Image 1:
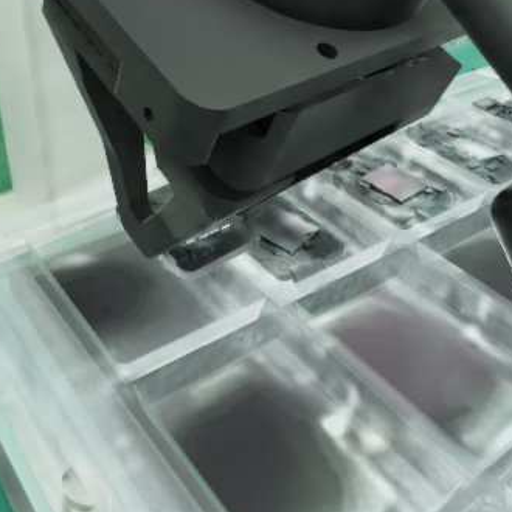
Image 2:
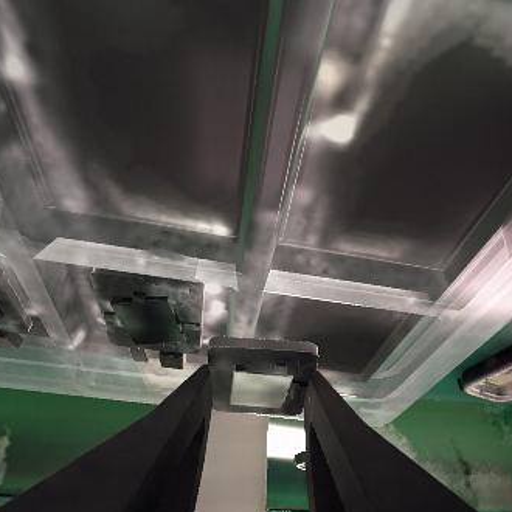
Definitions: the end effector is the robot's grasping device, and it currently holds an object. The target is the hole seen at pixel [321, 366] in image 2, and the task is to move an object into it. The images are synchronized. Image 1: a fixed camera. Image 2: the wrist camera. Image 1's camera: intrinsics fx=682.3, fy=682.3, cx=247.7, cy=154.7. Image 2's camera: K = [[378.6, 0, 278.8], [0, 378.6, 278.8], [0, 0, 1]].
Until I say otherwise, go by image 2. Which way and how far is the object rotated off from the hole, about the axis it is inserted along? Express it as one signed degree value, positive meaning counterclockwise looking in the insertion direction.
+6°

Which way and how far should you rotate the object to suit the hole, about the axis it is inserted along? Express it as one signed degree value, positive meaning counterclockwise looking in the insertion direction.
-6°

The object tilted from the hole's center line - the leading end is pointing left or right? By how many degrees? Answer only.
Left, 1 degree

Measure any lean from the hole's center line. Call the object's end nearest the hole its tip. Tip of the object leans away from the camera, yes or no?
Yes

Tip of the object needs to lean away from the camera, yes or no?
No

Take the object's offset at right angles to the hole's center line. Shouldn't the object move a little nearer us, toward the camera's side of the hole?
No

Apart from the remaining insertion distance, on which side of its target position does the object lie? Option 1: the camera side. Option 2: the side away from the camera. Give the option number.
1
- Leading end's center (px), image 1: [186, 229]
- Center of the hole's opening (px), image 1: [138, 264]
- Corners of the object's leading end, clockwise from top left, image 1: [111, 215], [185, 183], [263, 243], [187, 283]
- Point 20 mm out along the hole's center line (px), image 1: [135, 207]
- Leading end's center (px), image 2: [260, 375]
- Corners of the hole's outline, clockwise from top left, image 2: [265, 293], [445, 319], [356, 412], [236, 399]
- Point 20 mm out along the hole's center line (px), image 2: [324, 434]
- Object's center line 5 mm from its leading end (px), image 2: [259, 391]
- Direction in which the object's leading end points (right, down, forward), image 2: [0.02, -0.72, 0.69]
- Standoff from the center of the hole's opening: 4.0 mm
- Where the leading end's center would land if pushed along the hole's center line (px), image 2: [261, 363]
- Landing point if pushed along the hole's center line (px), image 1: [186, 239]

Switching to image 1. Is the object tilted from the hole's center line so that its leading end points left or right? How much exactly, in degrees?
Left, 2 degrees

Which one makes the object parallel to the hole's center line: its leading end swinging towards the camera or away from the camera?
Towards
